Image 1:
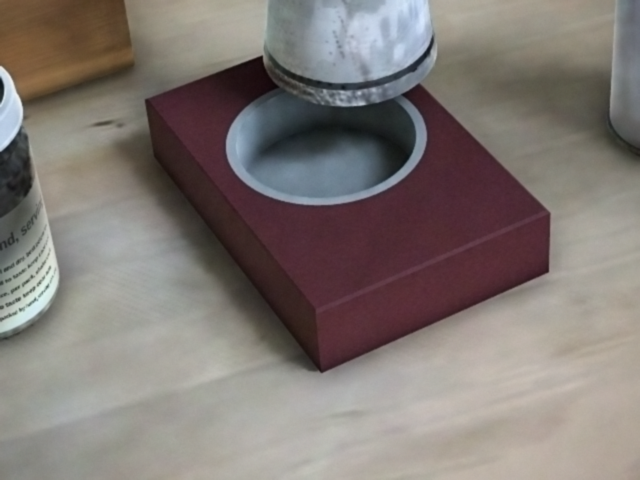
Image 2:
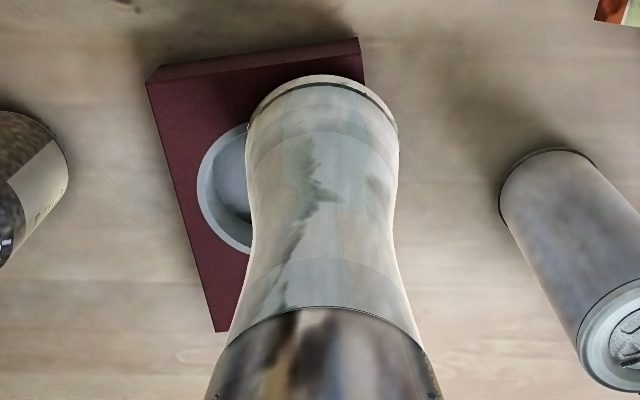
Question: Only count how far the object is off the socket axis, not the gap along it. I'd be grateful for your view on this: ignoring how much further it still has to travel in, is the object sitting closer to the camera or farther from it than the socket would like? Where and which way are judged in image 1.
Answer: farther
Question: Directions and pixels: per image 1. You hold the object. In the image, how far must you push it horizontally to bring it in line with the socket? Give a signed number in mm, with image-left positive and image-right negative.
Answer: +10.9 mm
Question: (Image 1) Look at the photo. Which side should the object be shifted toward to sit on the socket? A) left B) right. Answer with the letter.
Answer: A
